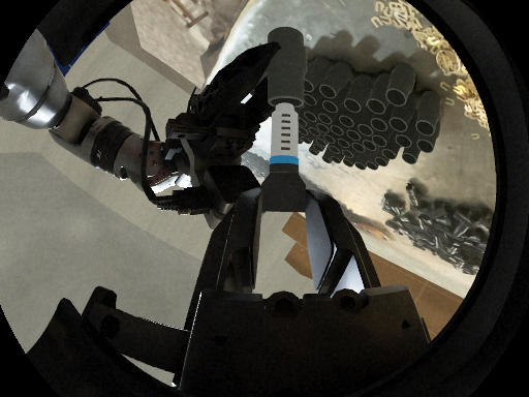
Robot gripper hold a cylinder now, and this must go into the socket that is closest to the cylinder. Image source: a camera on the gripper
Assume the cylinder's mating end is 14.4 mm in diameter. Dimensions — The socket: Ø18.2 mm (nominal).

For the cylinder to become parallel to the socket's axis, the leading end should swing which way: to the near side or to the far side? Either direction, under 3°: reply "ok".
Near side

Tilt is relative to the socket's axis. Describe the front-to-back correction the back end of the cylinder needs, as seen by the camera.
Leaning away from the camera

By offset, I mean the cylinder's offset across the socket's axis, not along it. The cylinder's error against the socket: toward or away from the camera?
Toward

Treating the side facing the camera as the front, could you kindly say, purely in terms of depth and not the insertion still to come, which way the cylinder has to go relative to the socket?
Toward the back

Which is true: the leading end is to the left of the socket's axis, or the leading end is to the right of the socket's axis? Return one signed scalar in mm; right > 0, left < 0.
-0.6

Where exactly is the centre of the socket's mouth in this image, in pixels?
(285, 103)

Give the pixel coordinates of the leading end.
(284, 106)

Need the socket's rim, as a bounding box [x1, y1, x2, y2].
[270, 97, 301, 107]

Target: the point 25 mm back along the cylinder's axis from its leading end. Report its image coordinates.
(284, 148)

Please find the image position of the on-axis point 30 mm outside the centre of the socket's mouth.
(285, 153)

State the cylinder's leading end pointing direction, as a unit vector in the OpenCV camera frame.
[0.03, -1.00, -0.01]

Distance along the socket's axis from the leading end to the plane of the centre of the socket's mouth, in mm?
3.4 mm

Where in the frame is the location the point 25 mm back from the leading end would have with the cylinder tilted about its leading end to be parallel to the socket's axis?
(284, 150)

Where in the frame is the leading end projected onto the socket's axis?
(285, 108)

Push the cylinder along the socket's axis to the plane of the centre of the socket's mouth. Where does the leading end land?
(284, 101)

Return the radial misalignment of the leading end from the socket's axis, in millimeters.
3.5 mm
